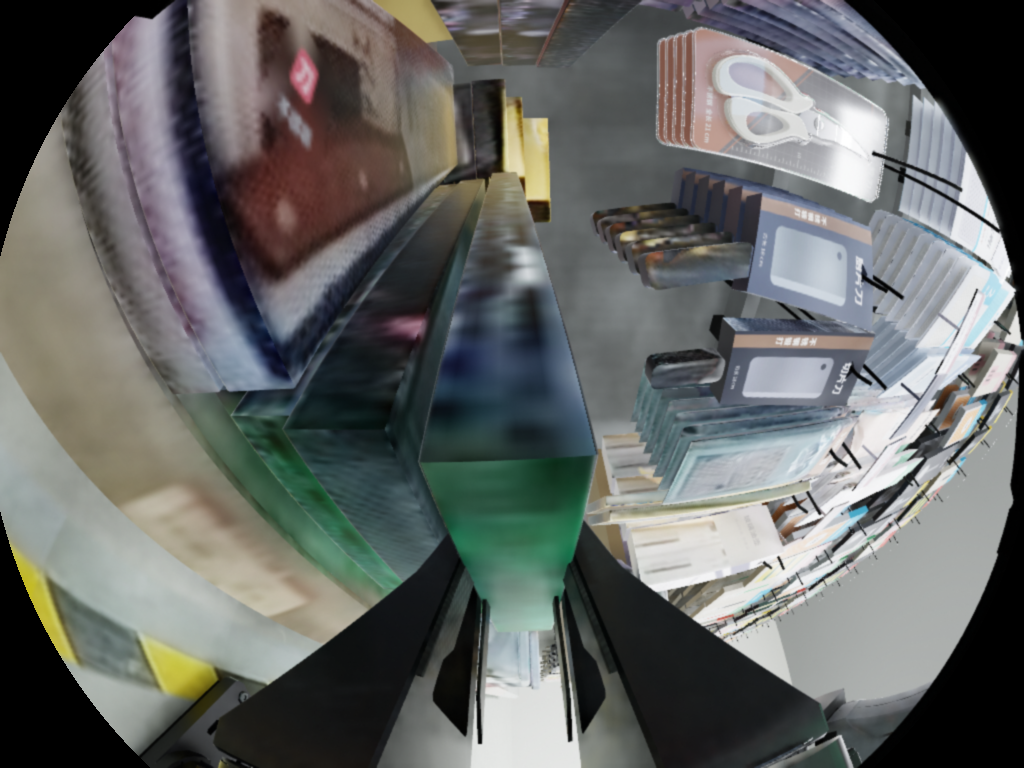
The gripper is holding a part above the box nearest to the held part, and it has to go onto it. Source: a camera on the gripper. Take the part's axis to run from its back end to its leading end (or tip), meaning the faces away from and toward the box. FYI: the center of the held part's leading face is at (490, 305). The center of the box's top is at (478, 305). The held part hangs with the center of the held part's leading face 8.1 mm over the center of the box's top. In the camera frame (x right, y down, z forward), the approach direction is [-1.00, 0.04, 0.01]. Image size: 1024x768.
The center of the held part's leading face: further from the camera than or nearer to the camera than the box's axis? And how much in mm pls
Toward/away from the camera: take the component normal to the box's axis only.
Can't tell exactly from this view: probably between 21 mm nearer and 5 mm further. I'd look again from closer, or from another side.
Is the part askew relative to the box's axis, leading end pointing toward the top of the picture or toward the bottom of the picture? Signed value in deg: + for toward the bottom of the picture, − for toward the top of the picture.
1
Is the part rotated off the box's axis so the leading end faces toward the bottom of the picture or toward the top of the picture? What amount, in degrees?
Down, 1 degree
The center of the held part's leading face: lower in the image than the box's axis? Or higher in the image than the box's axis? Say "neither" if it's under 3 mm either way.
neither
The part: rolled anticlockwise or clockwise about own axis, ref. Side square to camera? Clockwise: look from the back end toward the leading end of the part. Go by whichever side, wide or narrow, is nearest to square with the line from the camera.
Anticlockwise
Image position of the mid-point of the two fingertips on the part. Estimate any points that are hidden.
(516, 525)
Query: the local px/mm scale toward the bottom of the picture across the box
1.7
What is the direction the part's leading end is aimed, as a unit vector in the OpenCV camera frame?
[-1.00, 0.05, 0.01]
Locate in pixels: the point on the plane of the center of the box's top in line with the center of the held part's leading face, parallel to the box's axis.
(475, 306)
